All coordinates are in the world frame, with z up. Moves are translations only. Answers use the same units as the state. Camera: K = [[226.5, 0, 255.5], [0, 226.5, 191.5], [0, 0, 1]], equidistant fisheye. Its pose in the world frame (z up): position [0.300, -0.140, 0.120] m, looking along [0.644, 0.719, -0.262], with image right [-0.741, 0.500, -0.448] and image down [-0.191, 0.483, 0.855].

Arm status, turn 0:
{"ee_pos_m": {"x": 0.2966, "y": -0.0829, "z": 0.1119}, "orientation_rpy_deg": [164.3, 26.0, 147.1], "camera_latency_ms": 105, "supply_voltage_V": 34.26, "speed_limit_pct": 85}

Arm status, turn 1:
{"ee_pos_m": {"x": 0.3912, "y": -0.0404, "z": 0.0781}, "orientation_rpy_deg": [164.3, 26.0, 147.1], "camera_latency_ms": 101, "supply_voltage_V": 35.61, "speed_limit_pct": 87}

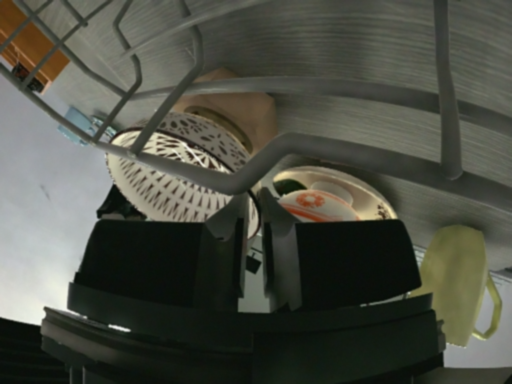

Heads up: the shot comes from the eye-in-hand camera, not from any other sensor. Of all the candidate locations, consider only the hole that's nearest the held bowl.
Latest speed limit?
87%

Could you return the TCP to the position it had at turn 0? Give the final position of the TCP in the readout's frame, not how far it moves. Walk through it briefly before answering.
Now at {"x": 0.3912, "y": -0.0404, "z": 0.0781}
Move by {"x": -0.0946, "y": -0.0425, "z": 0.0338}
x: 0.3912 - 0.0946 = 0.2966
y: -0.0404 - 0.0425 = -0.0829
z: 0.0781 + 0.0338 = 0.1119
Answer: {"x": 0.2966, "y": -0.0829, "z": 0.1119}

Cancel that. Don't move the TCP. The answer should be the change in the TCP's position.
{"x": 0.0000, "y": 0.0000, "z": 0.0000}
